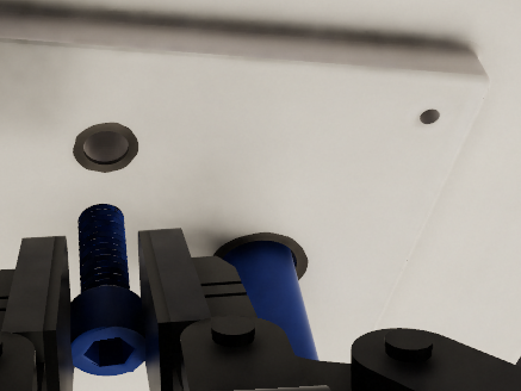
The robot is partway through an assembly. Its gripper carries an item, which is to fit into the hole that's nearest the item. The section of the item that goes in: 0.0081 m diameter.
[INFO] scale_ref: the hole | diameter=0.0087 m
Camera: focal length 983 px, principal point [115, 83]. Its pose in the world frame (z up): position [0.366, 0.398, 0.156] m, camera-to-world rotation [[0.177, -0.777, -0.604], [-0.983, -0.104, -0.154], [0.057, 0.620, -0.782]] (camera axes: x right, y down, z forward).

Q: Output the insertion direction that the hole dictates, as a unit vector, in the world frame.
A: [0.00, 0.00, -1.00]

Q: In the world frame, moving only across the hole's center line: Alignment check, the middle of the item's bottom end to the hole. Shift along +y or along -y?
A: -y

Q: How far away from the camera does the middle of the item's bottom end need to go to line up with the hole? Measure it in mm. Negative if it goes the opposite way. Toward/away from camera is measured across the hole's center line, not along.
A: 2

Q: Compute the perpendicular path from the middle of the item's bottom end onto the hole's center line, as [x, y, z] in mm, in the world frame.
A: [-1.2, -2.1, 0.0]

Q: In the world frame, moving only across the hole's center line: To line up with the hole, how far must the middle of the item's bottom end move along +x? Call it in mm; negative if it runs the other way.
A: -1

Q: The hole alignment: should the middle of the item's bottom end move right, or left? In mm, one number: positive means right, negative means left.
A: 2

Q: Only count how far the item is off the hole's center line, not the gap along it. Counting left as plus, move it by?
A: -2 mm

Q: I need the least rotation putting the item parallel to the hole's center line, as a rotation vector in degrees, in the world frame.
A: [0, 0, 0]
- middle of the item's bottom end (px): [100, 218]
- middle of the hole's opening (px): [106, 148]
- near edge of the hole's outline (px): [104, 130]
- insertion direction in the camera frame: [-0.06, -0.62, 0.78]
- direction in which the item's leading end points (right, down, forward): [-0.06, -0.62, 0.78]
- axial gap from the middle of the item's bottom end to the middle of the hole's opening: 20 mm
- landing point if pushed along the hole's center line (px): [96, 142]
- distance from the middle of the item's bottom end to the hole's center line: 2 mm
